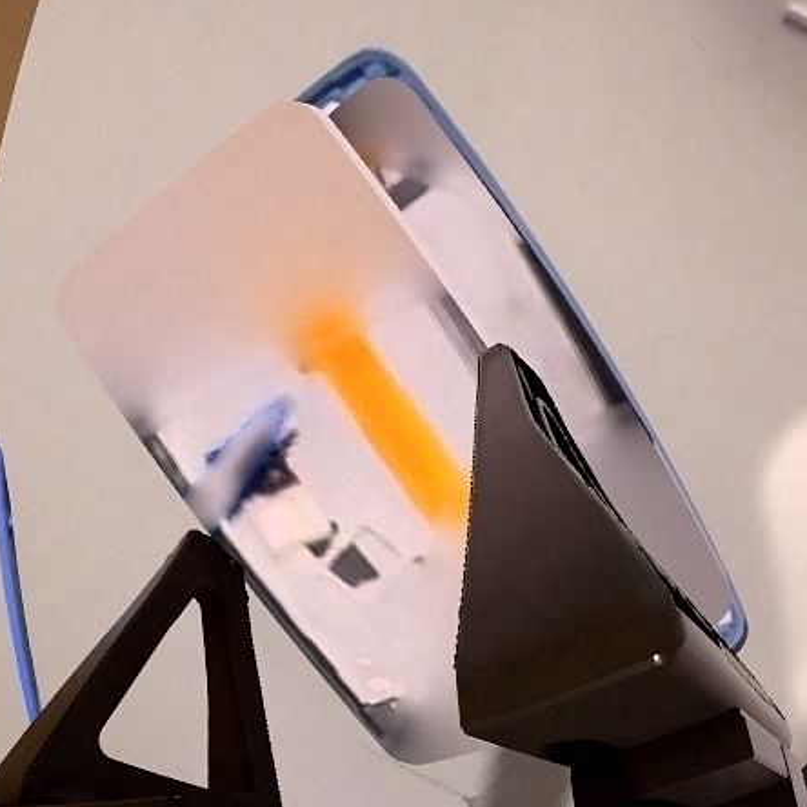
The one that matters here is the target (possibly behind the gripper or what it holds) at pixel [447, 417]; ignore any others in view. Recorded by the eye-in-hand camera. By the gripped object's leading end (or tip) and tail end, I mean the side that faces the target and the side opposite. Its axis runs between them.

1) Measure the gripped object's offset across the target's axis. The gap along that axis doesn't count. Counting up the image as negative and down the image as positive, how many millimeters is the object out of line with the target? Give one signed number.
+11.2 mm
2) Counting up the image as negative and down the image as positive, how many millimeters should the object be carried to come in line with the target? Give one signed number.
-11.2 mm
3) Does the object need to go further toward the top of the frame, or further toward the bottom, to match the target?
Further toward the top
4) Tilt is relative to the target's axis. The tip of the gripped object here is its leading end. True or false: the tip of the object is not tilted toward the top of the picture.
False
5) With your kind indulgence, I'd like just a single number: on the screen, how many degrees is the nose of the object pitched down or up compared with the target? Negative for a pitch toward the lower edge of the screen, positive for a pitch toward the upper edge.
+8°
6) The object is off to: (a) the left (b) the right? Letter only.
a
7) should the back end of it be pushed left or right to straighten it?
left
